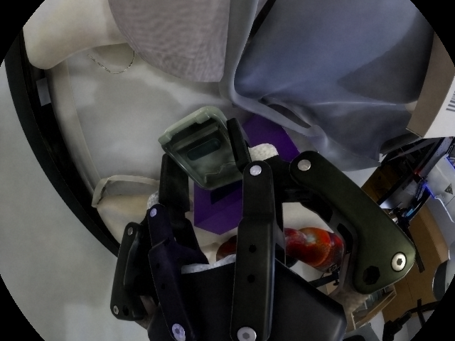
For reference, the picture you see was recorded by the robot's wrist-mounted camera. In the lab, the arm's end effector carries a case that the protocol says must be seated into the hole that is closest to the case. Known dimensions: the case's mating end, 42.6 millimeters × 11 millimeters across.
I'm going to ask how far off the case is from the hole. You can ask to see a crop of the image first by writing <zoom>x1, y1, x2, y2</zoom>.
<zoom>130, 50, 300, 220</zoom>
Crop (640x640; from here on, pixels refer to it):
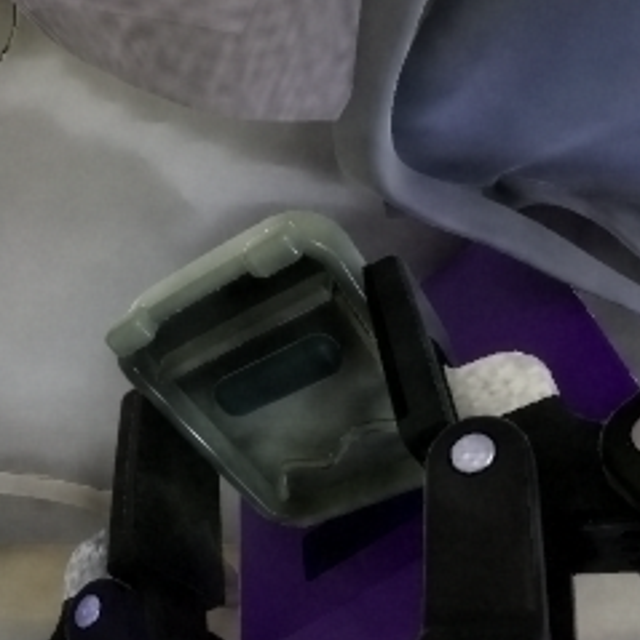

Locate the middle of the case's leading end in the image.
(375, 485)

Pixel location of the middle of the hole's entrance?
(381, 510)

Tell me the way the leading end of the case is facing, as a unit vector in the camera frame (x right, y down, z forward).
[0.48, 0.63, 0.61]

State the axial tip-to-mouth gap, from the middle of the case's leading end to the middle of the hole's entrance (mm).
3

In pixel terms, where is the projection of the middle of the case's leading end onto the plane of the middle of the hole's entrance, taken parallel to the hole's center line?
(385, 492)

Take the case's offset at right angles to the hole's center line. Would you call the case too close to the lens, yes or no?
No

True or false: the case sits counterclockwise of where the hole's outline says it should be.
False.

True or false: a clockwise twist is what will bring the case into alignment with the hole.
False

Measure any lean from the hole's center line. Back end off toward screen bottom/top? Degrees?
Toward screen top, 13°

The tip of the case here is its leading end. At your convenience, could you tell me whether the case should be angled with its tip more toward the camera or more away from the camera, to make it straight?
Toward

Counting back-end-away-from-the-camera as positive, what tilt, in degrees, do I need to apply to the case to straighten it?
3 degrees

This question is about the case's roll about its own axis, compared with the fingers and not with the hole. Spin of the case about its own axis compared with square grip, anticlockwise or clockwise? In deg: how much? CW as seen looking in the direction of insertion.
5 degrees clockwise

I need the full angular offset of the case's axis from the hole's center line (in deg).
13
